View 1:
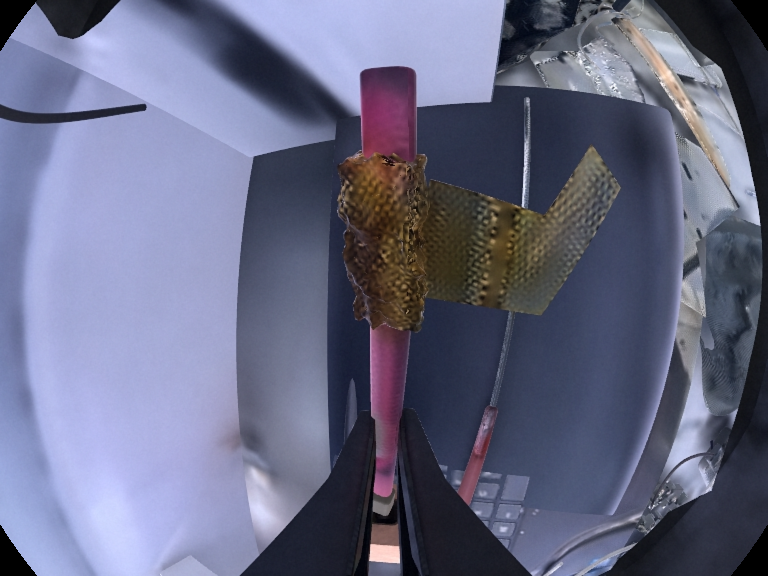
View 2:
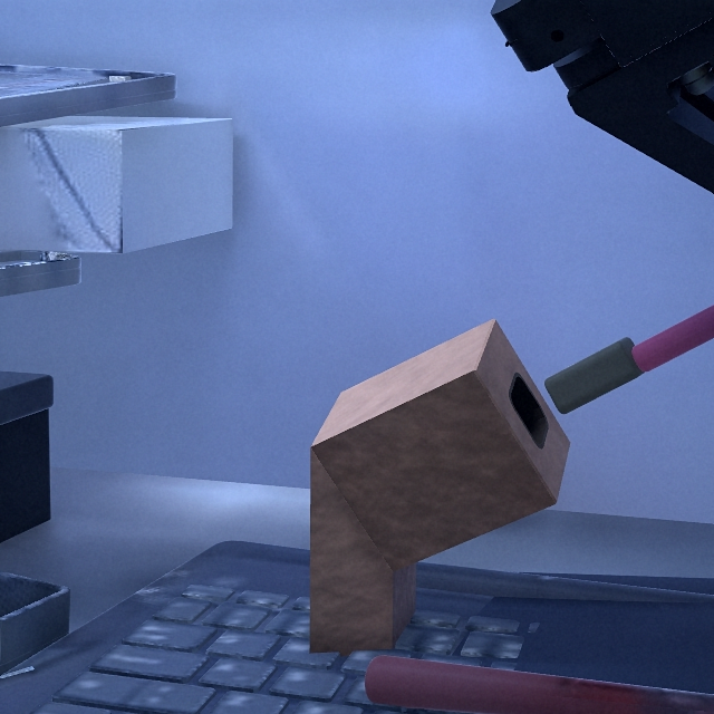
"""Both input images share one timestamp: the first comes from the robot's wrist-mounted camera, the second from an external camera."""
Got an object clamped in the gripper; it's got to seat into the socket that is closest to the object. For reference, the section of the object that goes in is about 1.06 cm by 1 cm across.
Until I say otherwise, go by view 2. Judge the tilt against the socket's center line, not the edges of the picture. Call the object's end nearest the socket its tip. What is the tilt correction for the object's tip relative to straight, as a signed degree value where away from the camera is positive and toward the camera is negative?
-5°

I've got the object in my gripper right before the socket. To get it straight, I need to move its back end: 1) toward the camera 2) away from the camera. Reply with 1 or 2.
2

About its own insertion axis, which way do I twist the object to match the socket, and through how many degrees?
Counterclockwise, through 18 degrees.

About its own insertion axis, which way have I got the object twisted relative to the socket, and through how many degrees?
Clockwise, through 18 degrees.

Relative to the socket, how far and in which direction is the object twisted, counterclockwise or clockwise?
It's twisted 18° clockwise.

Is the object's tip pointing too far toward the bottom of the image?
Yes

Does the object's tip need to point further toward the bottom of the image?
No

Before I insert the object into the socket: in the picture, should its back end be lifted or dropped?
Dropped
